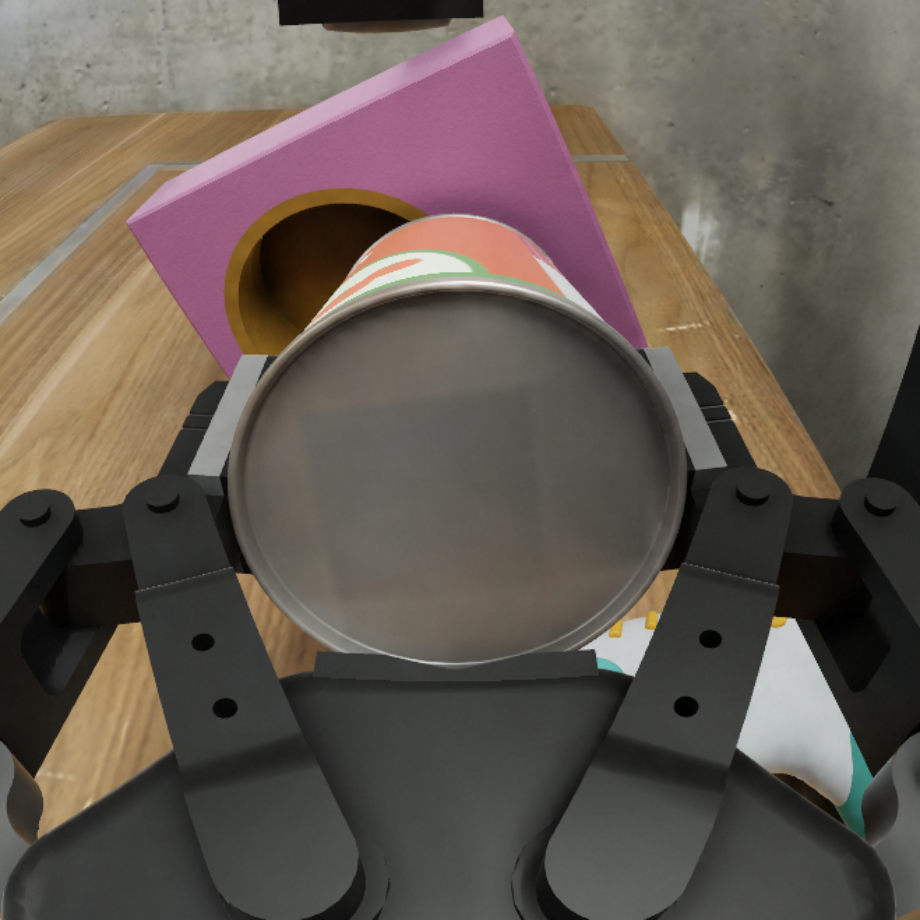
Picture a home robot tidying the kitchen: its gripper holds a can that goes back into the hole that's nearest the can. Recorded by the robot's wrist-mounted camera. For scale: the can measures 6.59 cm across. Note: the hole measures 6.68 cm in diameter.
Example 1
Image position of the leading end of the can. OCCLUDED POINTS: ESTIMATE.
(454, 334)
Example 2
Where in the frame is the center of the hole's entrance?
(349, 309)
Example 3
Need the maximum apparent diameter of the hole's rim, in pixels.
227 px
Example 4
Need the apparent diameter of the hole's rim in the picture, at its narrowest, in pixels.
195 px
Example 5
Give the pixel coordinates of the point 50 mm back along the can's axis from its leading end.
(455, 393)
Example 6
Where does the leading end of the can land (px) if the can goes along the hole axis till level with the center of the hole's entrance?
(453, 307)
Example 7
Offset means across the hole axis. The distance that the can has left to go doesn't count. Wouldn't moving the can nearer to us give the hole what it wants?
No
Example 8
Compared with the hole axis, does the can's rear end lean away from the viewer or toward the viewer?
toward
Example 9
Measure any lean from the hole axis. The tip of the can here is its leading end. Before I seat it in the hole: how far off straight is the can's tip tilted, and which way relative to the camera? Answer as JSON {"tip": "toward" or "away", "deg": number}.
{"tip": "away", "deg": 17}
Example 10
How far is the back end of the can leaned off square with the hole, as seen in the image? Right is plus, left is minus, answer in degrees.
-2°
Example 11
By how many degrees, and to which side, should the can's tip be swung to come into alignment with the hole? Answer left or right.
2 degrees, left
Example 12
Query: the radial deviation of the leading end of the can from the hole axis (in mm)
30 mm
